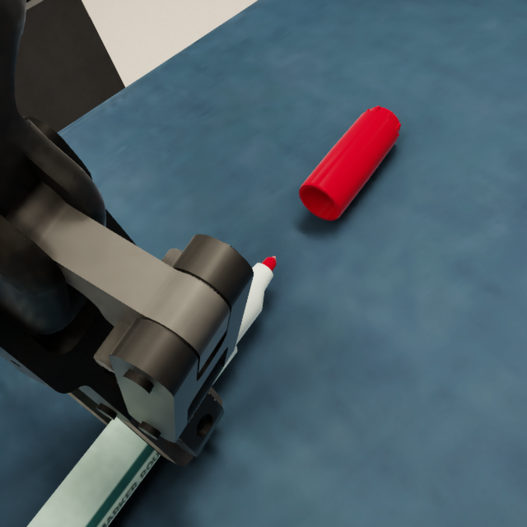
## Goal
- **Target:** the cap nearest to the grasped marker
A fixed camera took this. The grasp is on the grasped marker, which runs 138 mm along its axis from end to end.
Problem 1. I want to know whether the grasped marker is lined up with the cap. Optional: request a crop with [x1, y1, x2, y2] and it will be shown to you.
[210, 150, 350, 290]
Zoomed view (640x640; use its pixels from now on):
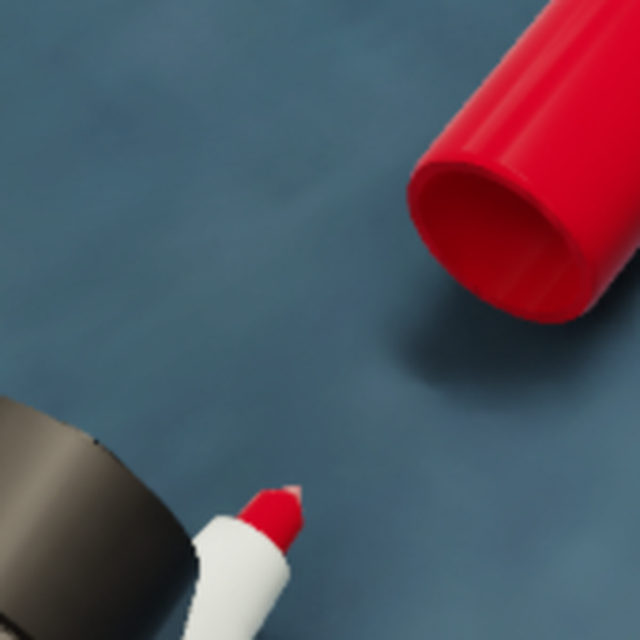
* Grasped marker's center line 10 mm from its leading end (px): [221, 587]
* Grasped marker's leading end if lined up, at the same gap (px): [294, 498]
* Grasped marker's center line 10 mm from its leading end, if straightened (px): [218, 586]
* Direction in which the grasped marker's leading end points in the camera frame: [0.55, -0.71, 0.45]
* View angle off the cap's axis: 58.6 degrees
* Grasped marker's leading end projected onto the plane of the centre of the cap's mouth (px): [504, 229]
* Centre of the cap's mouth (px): [498, 242]
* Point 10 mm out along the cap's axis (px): [425, 333]
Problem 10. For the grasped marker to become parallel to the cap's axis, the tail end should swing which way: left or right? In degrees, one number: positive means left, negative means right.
+1.0
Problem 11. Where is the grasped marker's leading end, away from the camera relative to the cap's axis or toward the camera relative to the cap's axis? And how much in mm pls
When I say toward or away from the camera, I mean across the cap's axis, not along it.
Toward, 2.0 mm
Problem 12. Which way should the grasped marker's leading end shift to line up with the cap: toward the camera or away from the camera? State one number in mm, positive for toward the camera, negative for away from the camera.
-2.0
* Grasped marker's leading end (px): [298, 486]
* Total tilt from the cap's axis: 1.9 degrees
